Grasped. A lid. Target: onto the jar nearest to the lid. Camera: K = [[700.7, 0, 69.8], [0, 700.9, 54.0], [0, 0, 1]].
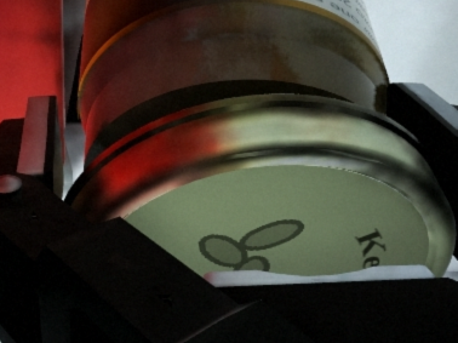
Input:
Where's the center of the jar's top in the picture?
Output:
(235, 181)
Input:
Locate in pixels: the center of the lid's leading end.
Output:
(242, 230)
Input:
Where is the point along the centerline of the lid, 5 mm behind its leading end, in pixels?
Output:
(248, 251)
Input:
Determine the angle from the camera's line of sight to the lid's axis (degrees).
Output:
54.9 degrees
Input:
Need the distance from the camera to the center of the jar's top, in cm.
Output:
16.1 cm
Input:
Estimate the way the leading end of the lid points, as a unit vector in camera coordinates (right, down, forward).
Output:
[-0.02, -0.63, 0.77]
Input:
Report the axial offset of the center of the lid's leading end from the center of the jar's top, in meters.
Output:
0.0150 m
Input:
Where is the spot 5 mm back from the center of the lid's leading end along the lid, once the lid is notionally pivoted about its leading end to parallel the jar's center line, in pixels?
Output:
(245, 253)
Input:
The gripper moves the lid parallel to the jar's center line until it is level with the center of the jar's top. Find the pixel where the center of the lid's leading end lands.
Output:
(236, 168)
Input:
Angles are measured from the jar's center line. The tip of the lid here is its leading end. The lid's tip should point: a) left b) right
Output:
b
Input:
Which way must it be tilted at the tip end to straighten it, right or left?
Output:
right
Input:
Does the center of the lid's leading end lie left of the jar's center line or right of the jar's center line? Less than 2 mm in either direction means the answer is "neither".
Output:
neither
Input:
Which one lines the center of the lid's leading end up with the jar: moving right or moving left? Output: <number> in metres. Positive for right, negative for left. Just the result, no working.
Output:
-0.0005
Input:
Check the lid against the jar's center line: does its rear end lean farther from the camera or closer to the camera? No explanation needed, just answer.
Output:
Closer
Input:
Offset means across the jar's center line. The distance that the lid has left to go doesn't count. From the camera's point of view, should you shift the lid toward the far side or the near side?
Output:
The far side
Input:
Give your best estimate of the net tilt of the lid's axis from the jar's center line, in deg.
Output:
8.6 degrees
